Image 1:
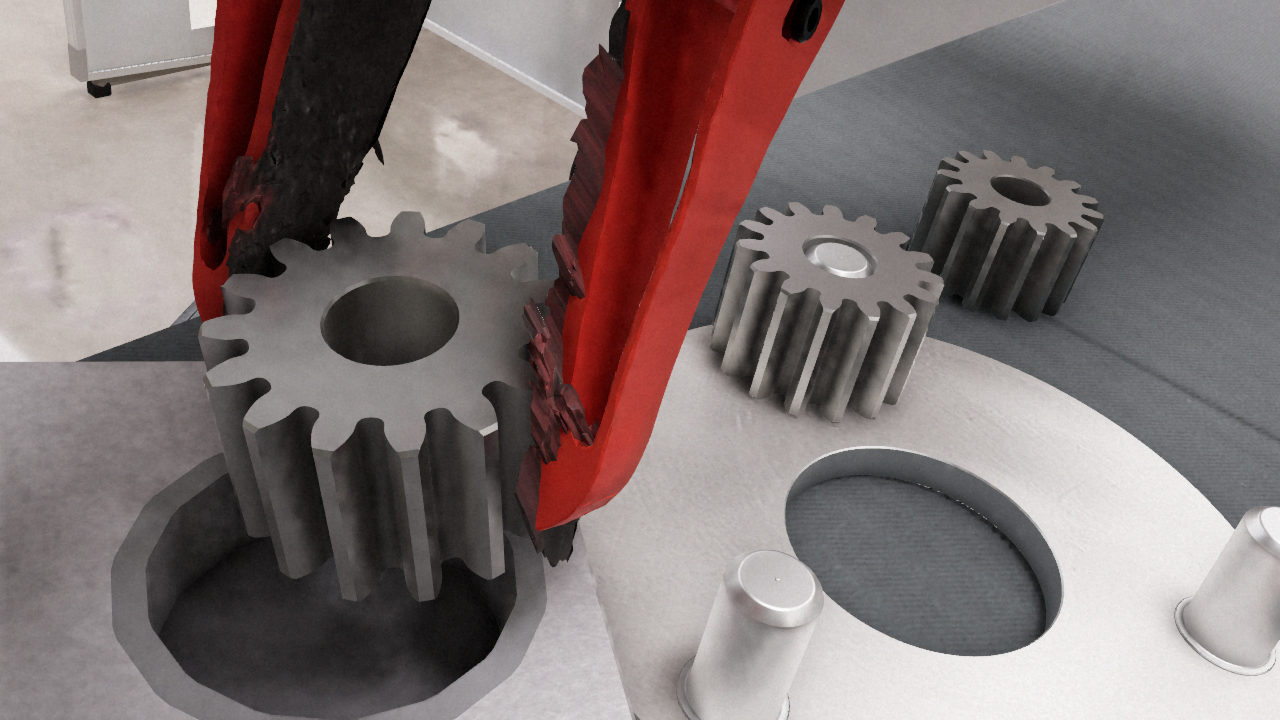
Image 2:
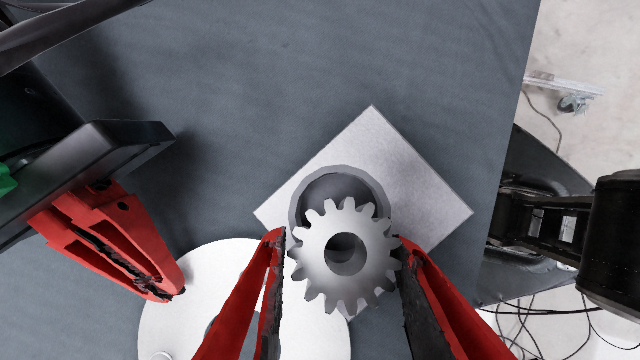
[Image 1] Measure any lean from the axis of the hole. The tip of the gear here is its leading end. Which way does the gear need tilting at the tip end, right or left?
Left

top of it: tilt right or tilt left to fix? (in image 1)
right

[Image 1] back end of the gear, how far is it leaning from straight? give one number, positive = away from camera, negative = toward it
-6°

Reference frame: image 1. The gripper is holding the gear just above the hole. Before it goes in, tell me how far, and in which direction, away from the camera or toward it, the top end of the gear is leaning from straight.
6 degrees, toward the camera

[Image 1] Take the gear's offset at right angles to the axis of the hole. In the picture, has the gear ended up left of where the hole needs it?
No

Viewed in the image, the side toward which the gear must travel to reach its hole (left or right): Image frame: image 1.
Left

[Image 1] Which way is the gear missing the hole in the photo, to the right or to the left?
It's missing it to the right.

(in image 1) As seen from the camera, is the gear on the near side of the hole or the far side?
far

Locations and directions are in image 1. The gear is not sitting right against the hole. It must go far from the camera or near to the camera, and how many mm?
Near to the camera, by 11.0 mm.

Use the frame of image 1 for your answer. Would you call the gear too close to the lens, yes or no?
No
